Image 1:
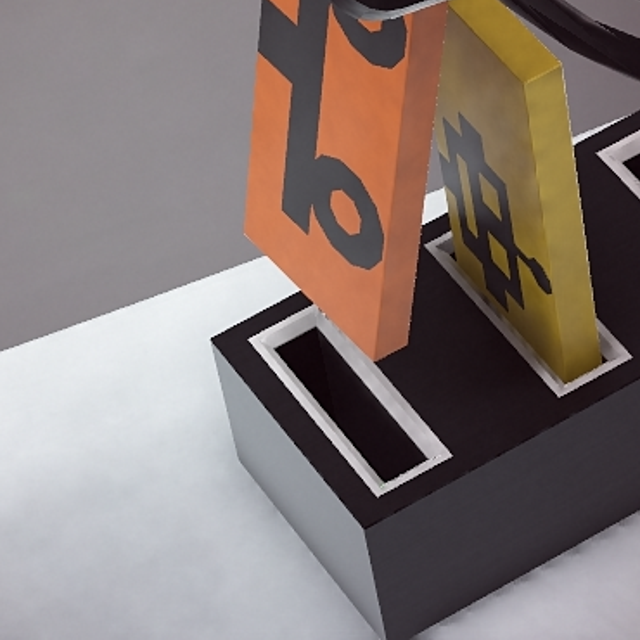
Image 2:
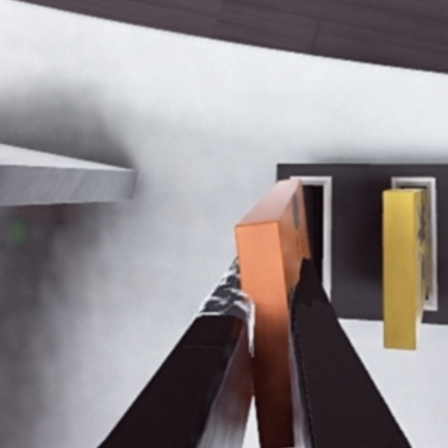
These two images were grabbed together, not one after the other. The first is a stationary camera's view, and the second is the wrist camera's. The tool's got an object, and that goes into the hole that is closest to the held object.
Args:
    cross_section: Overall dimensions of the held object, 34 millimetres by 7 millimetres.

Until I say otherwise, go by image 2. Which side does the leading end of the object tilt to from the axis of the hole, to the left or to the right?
left

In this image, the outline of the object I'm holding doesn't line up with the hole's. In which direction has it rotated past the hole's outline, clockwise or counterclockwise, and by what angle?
Counterclockwise, 7.3°.

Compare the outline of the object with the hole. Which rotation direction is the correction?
Clockwise

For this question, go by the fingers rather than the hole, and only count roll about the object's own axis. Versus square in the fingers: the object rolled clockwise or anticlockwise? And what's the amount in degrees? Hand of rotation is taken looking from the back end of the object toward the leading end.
anticlockwise, 7.9 degrees

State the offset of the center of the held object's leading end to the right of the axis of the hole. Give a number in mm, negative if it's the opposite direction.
1

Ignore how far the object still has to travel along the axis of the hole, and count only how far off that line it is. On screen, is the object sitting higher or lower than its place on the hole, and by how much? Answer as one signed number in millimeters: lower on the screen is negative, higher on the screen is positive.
+3 mm

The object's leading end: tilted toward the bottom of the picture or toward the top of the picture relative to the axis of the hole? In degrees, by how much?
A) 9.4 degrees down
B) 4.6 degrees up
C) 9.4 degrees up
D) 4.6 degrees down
B

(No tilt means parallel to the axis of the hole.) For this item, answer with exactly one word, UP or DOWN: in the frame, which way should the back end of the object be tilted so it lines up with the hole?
UP

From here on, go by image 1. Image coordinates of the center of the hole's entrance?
[348, 396]

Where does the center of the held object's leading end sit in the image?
[324, 289]

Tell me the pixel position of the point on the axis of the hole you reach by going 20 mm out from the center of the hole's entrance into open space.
[331, 314]

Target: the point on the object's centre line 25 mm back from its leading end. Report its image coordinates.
[335, 176]

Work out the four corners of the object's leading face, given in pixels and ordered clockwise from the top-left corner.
[242, 233], [277, 216], [408, 345], [373, 364]

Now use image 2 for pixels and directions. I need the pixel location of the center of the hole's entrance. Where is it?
[310, 239]

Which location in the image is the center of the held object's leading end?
[296, 236]

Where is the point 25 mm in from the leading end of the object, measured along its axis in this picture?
[292, 252]

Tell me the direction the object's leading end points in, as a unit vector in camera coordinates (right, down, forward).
[0.03, 0.05, 1.00]

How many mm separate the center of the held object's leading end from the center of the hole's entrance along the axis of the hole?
23 mm

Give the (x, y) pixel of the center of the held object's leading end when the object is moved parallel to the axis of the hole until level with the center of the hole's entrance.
[312, 231]

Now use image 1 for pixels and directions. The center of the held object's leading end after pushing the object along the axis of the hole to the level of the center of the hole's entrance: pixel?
[344, 384]
